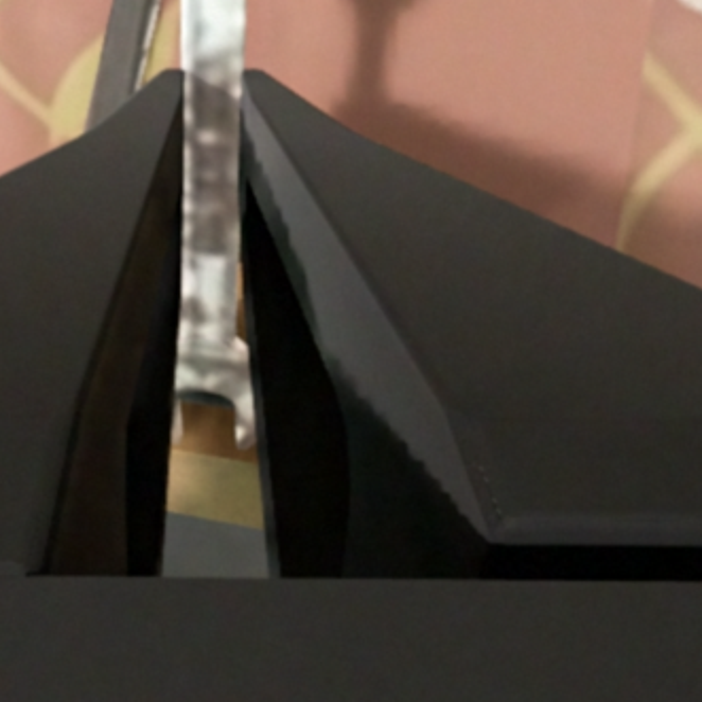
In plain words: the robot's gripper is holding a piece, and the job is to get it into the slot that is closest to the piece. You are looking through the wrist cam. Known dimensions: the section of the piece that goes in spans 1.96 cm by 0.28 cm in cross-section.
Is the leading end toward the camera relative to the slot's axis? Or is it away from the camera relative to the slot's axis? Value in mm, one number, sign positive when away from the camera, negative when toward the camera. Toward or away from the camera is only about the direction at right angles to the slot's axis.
-12

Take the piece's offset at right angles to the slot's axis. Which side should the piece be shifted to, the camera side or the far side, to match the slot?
The far side, 12 mm.

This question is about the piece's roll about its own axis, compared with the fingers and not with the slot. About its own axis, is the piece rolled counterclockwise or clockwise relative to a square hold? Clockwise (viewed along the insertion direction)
clockwise

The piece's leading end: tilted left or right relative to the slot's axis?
left

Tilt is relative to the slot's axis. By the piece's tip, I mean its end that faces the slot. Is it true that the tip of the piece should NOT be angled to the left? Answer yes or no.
yes

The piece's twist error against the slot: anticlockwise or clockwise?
The twist error is anticlockwise.

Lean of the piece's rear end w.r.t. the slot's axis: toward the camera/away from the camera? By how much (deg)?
away, 9 degrees

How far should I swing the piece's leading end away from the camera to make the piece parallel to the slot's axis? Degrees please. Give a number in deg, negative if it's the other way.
+9

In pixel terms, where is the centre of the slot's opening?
(203, 378)

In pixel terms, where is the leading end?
(206, 440)

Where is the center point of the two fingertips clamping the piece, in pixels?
(211, 112)

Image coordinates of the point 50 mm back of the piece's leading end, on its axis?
(214, 159)

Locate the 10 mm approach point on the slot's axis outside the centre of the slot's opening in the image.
(198, 341)

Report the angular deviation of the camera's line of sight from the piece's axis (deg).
38 degrees

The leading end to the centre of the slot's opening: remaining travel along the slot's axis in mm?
4 mm

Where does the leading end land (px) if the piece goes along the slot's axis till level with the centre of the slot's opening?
(208, 453)

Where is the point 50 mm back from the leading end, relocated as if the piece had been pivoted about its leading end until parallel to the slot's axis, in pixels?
(169, 210)
